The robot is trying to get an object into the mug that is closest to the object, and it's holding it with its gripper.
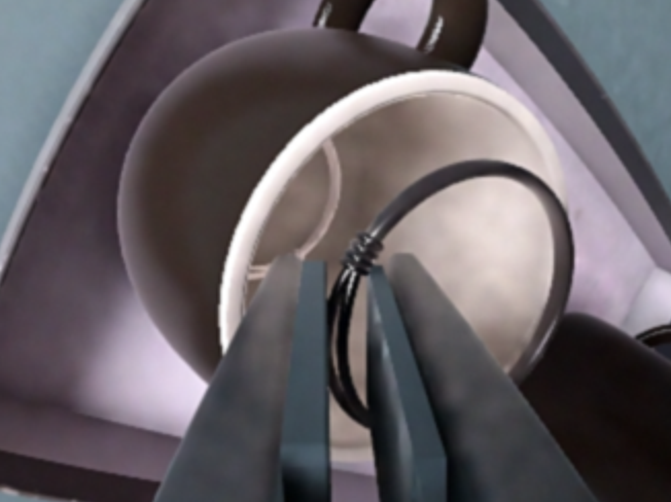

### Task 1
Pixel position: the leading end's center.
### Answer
(452, 308)

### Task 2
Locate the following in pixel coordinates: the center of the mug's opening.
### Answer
(430, 290)

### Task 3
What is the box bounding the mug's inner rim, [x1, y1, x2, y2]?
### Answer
[242, 93, 560, 451]

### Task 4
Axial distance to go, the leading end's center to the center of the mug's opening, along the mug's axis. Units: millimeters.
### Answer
9 mm

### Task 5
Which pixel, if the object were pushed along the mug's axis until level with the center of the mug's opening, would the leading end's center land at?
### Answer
(417, 284)

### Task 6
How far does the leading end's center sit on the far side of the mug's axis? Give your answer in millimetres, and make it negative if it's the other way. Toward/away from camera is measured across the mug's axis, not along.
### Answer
-3

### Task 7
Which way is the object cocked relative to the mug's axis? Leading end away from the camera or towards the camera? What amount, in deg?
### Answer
away, 1°

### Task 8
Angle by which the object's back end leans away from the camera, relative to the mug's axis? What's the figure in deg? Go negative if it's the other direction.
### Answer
-1
